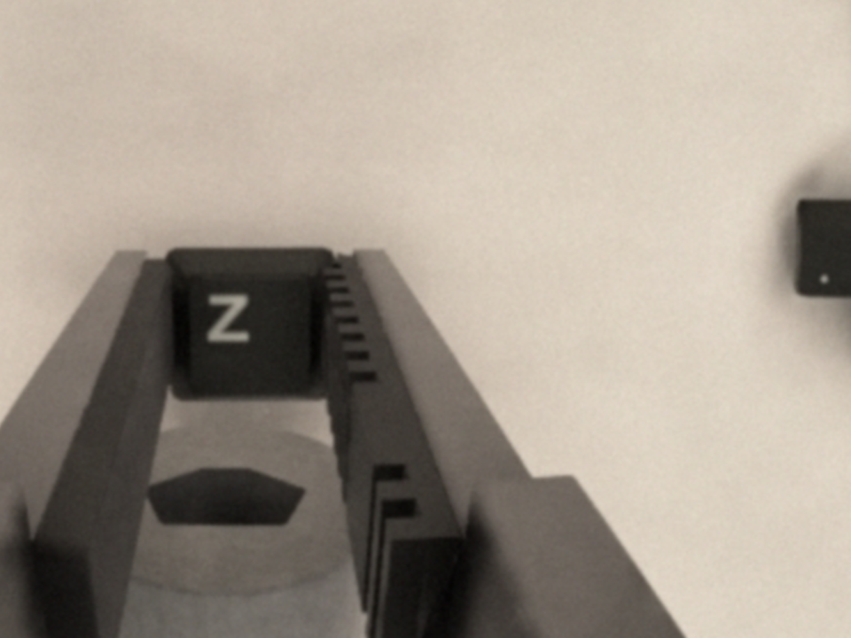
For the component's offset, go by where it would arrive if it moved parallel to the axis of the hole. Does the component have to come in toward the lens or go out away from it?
in
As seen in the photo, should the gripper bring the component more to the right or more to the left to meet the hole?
It should bring it more to the left.
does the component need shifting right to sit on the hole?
no
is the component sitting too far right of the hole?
yes
